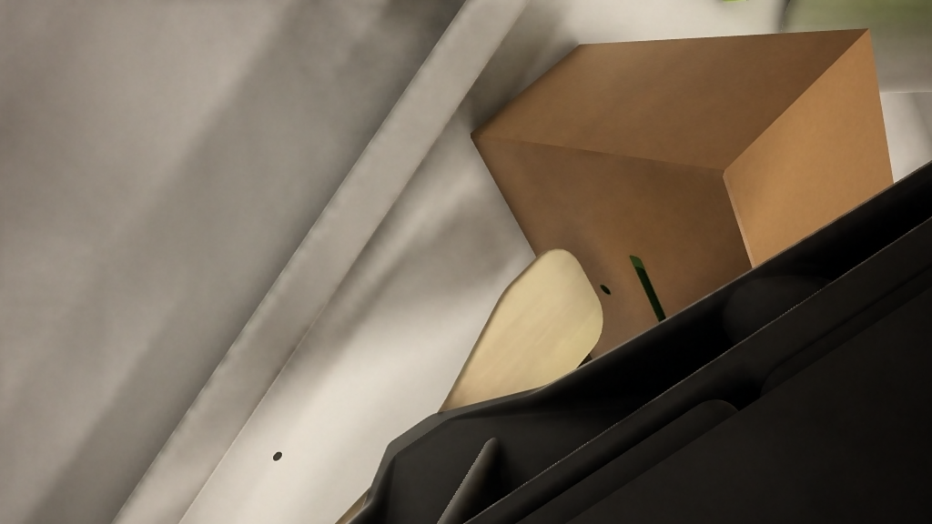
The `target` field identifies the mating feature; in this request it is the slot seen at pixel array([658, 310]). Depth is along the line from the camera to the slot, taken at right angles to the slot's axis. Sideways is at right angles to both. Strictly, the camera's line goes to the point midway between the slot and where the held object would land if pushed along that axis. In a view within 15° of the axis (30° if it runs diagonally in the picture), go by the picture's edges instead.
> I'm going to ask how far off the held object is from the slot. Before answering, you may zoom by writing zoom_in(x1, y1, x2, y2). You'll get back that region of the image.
zoom_in(440, 50, 810, 420)
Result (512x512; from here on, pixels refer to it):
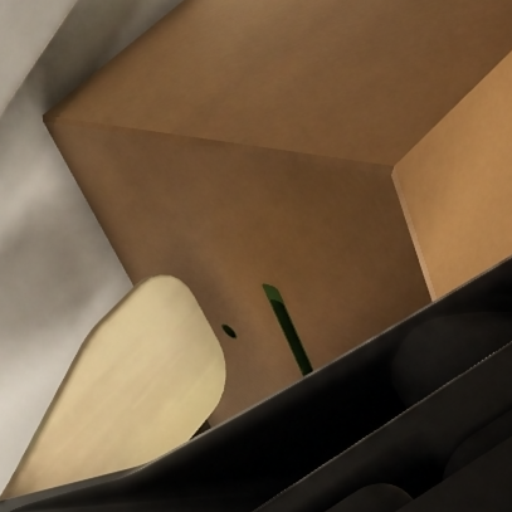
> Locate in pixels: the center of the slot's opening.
[302, 360]
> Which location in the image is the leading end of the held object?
[203, 318]
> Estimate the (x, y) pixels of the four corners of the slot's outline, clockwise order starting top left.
[269, 298], [282, 302], [333, 417], [320, 412]
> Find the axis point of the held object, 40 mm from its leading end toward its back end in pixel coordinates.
[66, 468]
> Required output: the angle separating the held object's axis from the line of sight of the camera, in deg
53.3 deg
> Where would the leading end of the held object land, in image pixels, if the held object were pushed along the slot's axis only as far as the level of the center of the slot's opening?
[225, 296]
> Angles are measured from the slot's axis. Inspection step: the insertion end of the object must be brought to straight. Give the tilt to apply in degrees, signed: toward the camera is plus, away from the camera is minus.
14.2°
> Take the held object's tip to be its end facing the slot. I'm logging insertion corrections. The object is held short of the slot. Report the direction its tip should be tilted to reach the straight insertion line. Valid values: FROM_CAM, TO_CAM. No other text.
TO_CAM
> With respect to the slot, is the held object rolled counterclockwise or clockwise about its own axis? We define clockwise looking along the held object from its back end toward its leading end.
Counterclockwise
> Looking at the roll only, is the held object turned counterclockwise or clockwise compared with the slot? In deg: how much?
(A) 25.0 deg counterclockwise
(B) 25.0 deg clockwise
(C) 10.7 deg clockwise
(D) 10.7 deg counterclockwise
D
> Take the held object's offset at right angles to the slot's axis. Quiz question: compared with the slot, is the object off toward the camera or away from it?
Away from it
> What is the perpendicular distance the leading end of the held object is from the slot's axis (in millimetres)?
17.6 mm
